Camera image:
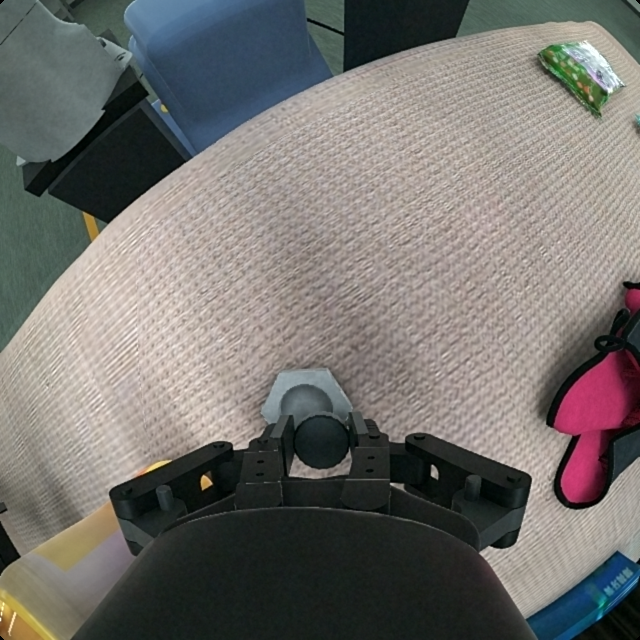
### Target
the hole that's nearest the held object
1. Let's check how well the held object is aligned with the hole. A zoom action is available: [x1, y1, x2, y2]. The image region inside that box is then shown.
[240, 340, 400, 500]
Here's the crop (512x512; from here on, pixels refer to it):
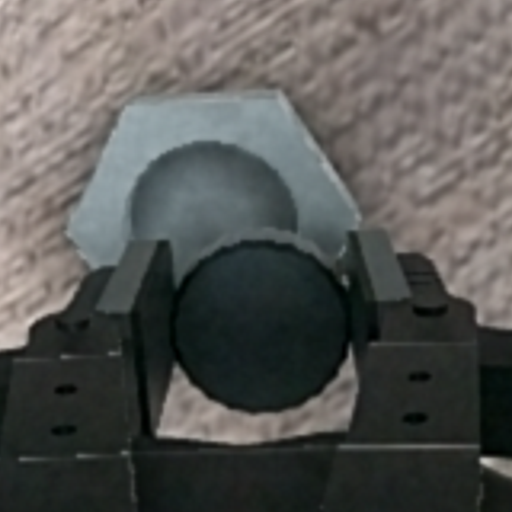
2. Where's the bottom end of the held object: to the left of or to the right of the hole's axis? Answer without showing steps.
Right
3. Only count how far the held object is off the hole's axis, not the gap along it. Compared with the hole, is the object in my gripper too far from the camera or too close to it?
It's too far from the camera.
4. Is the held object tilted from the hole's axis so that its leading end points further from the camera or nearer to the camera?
Further
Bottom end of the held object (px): (262, 312)
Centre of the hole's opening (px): (210, 228)
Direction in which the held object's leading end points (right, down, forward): [0.03, 0.17, 0.99]
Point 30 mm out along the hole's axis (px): (194, 271)
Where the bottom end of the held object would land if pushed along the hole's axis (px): (266, 285)
